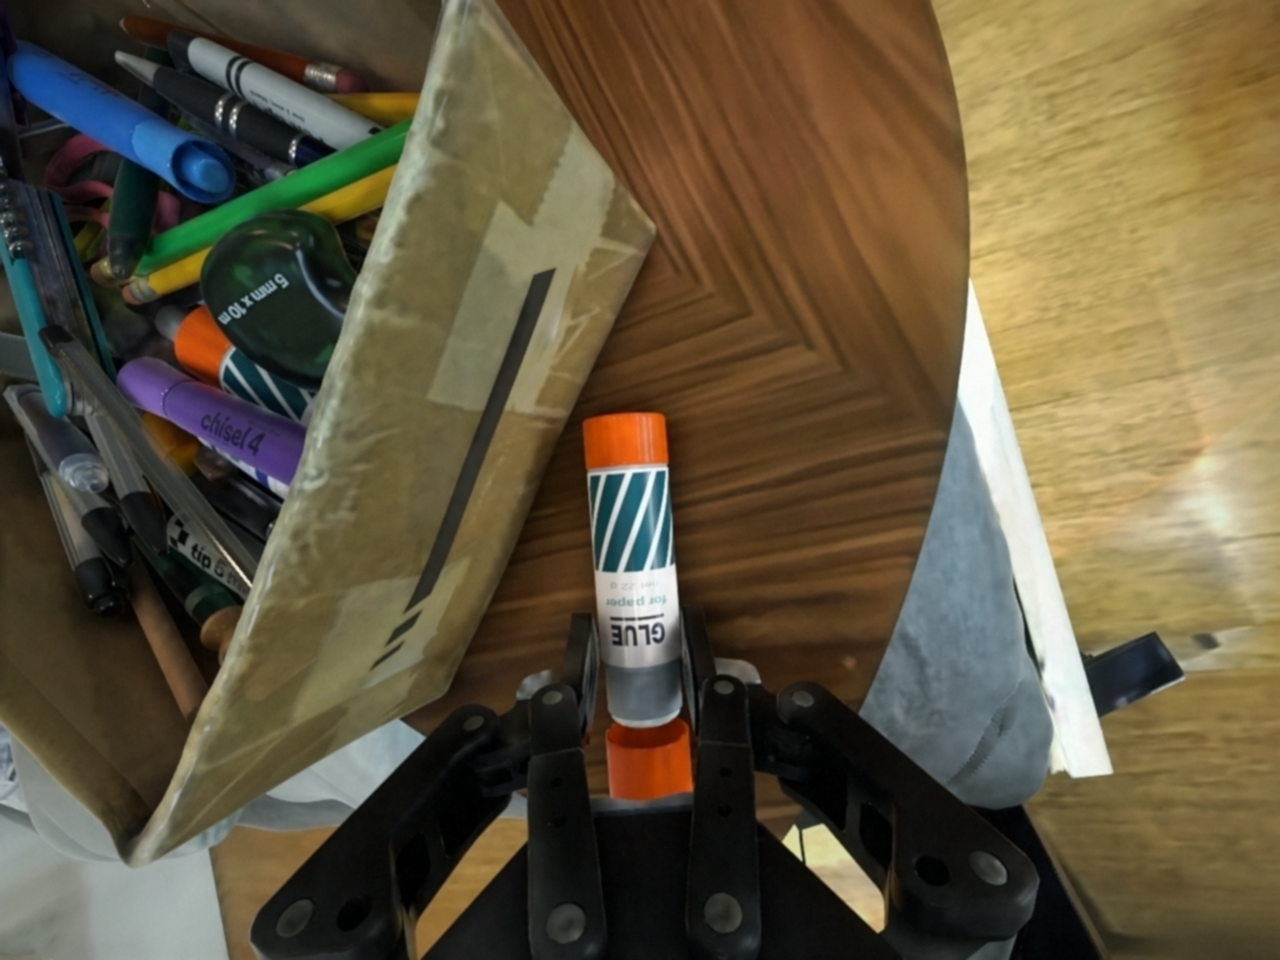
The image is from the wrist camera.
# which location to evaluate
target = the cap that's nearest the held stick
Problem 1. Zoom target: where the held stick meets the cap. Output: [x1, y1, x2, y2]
[420, 370, 880, 830]
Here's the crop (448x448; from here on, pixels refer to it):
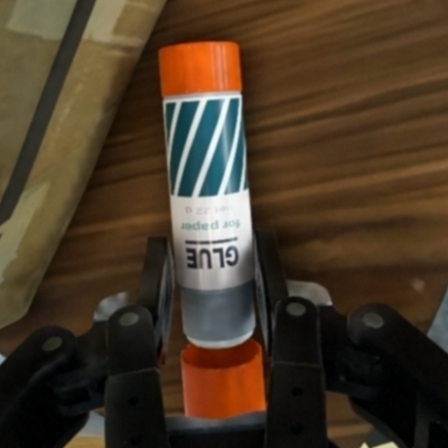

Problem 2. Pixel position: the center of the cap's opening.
[220, 350]

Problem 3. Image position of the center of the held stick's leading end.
[220, 335]

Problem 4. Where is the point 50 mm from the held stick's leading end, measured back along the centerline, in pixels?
[208, 187]

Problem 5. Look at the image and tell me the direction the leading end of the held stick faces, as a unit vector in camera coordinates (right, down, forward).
[0.08, 1.00, -0.01]

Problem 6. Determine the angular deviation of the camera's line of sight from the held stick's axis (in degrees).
68°

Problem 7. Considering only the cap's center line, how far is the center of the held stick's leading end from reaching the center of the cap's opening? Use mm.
5 mm

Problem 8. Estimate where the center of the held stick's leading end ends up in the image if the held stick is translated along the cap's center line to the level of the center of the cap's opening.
[221, 350]

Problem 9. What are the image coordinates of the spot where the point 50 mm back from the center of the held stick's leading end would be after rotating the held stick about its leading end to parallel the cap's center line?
[208, 188]

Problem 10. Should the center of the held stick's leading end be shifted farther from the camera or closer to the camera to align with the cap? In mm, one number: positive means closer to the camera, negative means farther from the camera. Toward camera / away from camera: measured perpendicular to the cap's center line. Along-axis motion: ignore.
0
